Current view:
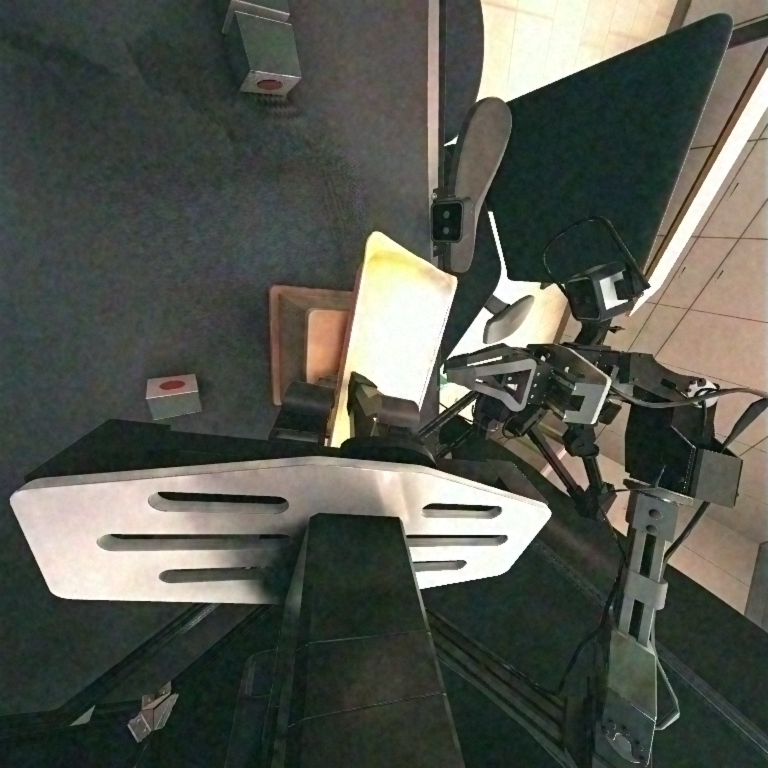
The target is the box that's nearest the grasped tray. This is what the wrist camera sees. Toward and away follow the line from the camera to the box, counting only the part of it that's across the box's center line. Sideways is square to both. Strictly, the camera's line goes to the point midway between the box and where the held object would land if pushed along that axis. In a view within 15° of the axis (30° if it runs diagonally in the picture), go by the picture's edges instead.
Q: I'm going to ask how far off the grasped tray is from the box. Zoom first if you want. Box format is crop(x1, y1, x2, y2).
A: crop(230, 150, 590, 510)
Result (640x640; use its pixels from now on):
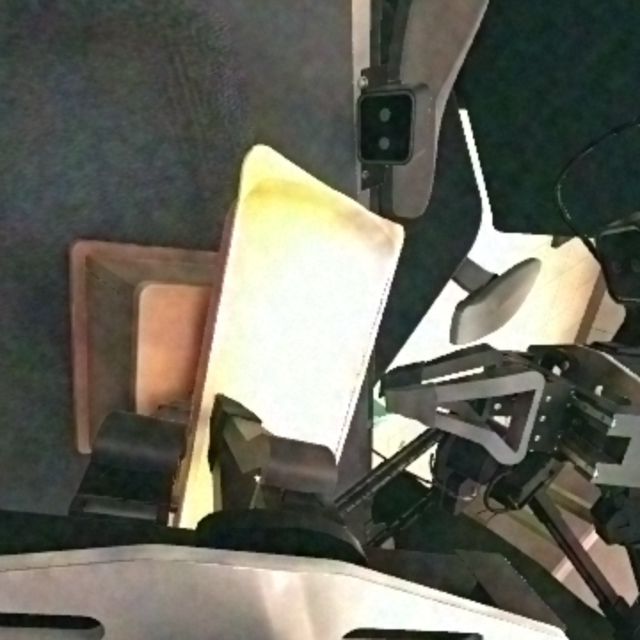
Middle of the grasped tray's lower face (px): (280, 398)
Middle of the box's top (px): (256, 414)
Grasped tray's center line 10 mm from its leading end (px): (295, 404)
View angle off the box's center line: 47 degrees
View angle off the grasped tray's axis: 57 degrees
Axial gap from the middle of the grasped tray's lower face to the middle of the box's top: 19.8 mm
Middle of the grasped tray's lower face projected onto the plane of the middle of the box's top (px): (259, 383)

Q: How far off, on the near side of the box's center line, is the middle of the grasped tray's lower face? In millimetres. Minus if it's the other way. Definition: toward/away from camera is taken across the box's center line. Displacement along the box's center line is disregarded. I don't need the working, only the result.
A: 13.1

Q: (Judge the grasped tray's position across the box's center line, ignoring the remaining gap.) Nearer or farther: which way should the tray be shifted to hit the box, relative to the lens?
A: Farther

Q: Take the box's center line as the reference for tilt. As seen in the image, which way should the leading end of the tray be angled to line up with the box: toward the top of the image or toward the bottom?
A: top

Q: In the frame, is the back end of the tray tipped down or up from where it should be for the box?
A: up

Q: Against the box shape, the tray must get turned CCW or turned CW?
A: CCW

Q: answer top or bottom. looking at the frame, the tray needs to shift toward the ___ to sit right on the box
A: bottom

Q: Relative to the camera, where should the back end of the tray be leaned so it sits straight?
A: Toward the camera
